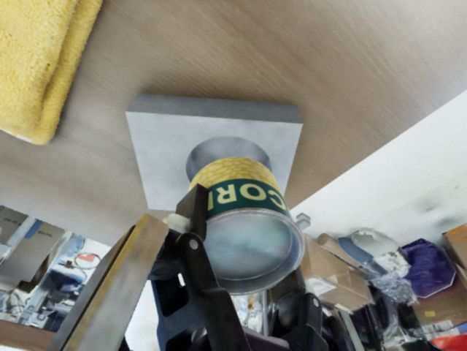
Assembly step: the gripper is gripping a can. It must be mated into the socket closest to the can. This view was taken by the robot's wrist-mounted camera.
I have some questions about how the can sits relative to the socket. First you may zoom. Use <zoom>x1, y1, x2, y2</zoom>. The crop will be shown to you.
<zoom>110, 70, 360, 320</zoom>
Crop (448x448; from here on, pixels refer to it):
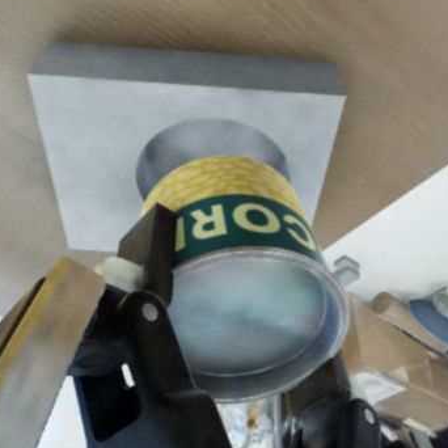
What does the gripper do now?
Tilt the can's tail end 8° to the left and 10° away from the viewer, pivoting on its leading end. Move the can 4.6 mm to the left. Then slide it straight in.
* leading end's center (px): (221, 225)
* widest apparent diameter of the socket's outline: 155 px
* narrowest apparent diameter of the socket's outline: 117 px
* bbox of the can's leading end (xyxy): [140, 154, 300, 285]
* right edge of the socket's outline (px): (289, 188)
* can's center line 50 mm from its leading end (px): (238, 321)
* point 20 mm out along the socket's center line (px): (210, 215)
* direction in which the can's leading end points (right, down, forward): [-0.11, -0.52, 0.85]
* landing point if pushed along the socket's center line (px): (223, 183)
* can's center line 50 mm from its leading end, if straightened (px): (215, 339)
